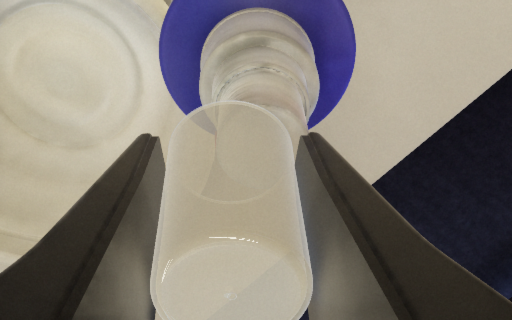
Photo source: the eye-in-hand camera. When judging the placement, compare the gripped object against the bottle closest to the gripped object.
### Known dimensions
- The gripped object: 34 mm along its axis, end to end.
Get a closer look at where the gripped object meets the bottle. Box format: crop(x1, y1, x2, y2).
crop(80, 30, 370, 320)
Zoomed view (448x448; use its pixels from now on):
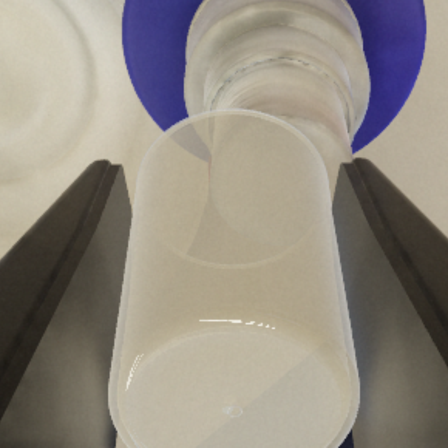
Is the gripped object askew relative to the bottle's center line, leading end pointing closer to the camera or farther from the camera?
Closer
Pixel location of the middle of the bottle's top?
(283, 186)
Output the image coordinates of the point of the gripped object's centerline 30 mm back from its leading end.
(234, 380)
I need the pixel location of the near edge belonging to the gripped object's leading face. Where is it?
(228, 107)
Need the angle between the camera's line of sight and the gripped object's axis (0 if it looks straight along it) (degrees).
34°
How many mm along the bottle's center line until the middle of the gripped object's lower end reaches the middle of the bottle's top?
1.6 mm
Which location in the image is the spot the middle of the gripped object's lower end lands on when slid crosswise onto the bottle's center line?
(284, 192)
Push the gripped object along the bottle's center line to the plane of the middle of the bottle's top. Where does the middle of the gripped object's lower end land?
(233, 186)
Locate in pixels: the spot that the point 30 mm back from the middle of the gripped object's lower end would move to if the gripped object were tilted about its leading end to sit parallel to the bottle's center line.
(229, 357)
